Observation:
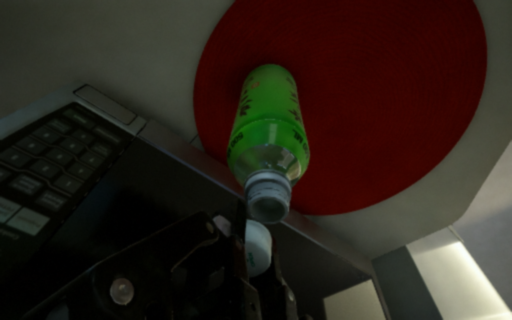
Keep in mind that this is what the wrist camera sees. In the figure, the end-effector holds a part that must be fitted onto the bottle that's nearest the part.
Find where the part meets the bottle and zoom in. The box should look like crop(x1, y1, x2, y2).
crop(170, 150, 310, 290)
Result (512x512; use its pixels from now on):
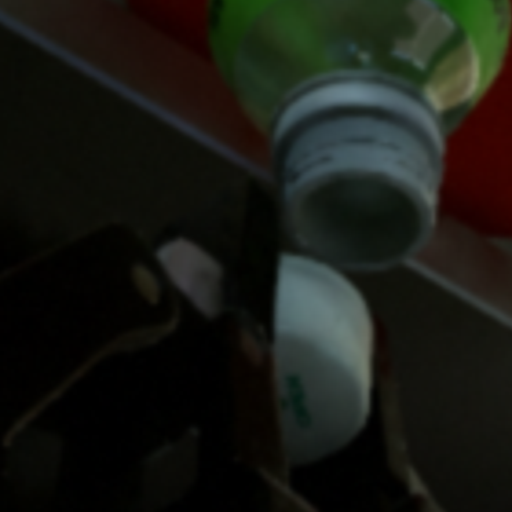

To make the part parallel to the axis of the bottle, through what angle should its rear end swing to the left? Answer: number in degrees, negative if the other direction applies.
-1

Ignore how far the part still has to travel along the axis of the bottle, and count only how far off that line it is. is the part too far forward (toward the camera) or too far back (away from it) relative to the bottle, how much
too far back, 13.7 mm

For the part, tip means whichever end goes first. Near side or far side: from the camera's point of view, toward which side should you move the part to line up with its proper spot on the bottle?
Near side

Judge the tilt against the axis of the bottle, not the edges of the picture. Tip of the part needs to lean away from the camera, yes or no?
No

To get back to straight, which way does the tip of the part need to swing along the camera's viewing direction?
Toward the camera

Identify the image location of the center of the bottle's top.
(357,223)

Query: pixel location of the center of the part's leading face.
(281,320)

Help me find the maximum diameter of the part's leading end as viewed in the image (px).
179 px

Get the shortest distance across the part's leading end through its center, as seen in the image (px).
134 px

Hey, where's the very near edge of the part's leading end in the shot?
(284,250)

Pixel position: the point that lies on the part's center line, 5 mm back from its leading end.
(278,343)

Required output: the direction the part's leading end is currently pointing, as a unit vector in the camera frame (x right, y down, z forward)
[0.07, -0.44, 0.89]

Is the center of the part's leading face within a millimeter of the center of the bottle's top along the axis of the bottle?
No

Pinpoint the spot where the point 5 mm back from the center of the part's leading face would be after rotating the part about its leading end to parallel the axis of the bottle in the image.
(279,346)

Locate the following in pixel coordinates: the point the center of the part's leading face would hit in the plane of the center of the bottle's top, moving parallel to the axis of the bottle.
(286,273)
